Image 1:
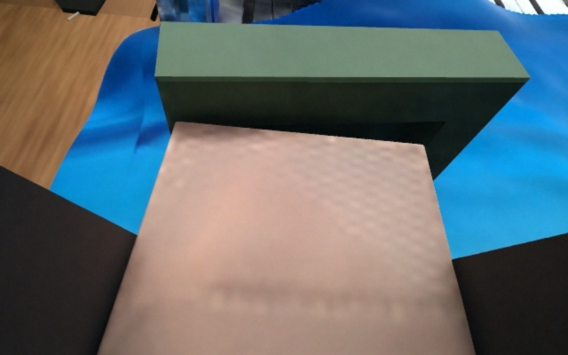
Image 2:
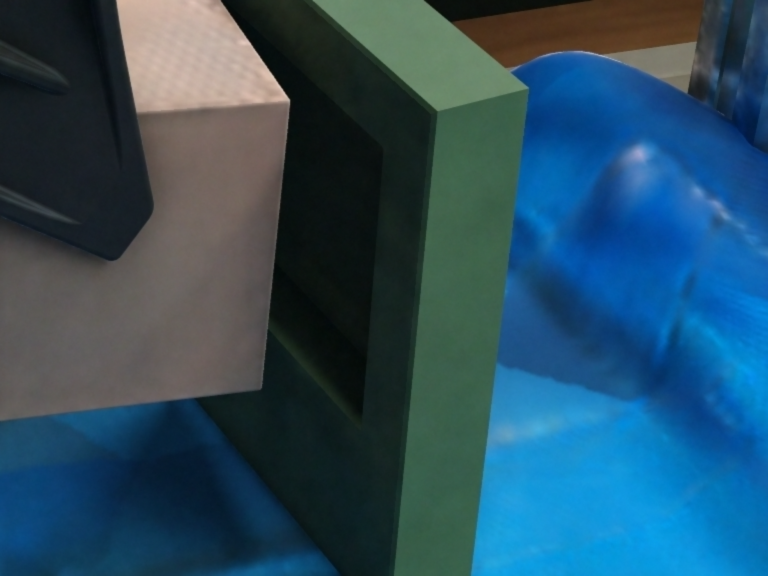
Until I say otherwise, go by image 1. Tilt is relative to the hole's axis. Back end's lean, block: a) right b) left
b
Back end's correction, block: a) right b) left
a
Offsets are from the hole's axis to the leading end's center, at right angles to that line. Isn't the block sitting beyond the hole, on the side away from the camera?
No
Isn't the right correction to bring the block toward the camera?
No
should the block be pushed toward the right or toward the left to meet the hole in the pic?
toward the right
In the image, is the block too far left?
Yes
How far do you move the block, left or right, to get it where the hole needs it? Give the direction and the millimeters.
9.8 mm right
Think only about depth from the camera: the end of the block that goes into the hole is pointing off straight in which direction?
Away from the camera
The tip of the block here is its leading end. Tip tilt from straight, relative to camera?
6° away from the camera.
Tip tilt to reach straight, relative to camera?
6° toward the camera.
